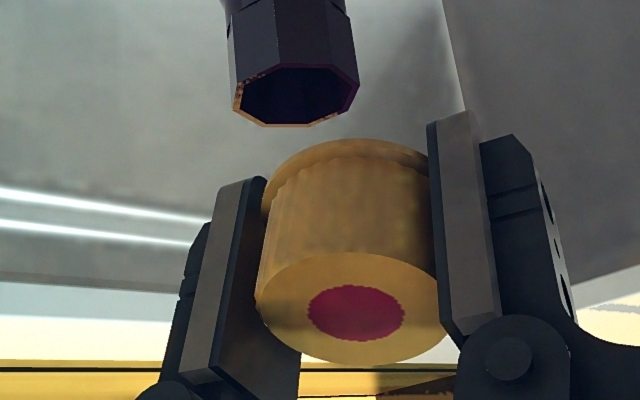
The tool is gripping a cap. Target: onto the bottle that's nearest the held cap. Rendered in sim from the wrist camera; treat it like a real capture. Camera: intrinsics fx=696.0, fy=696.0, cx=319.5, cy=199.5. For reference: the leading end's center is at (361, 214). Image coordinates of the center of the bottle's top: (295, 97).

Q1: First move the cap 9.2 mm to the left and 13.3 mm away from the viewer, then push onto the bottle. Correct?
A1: Not yet. Swing the cap's tail end 9.2 deg to the right and 22.9 deg away from the viewer, pivoting on its leading end. Then make that move, and guide it straight on.
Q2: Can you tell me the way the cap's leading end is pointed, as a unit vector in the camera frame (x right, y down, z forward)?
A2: [0.08, -0.72, 0.69]
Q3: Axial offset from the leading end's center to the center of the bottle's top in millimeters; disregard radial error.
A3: 31.3 mm
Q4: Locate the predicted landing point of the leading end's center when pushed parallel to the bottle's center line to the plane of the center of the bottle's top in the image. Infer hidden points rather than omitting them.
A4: (338, 54)
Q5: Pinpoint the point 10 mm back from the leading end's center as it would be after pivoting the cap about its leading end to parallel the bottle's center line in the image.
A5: (369, 272)
